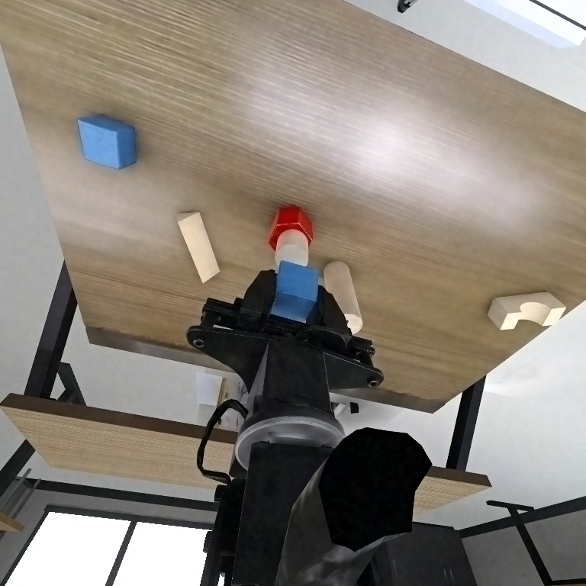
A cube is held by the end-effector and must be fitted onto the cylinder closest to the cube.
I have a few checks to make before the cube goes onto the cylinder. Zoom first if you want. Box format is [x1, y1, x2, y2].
[220, 200, 360, 340]
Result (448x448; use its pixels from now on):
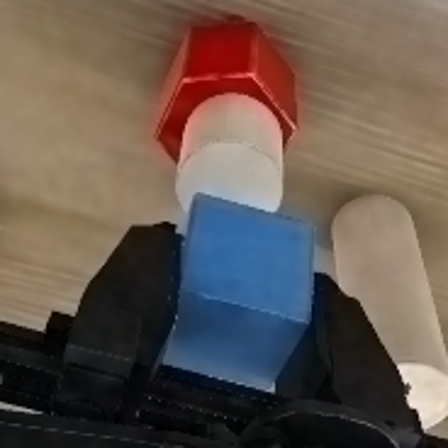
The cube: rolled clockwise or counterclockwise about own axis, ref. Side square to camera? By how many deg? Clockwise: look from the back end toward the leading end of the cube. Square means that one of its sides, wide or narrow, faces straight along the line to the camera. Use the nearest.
clockwise, 10°
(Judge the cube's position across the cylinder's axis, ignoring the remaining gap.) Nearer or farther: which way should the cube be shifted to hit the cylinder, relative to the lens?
Farther
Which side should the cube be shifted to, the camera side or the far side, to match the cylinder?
The far side, 5.0 mm.
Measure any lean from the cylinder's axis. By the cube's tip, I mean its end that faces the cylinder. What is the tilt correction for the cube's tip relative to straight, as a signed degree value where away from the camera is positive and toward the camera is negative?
+13°
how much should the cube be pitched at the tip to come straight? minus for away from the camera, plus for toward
-13°
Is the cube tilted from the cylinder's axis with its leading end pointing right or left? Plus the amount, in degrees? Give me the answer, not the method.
right, 3°
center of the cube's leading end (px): (239, 245)
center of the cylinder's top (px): (229, 189)
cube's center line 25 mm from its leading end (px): (227, 330)
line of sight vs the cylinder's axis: 31°
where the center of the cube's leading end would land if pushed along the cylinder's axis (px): (244, 174)
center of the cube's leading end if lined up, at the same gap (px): (222, 261)
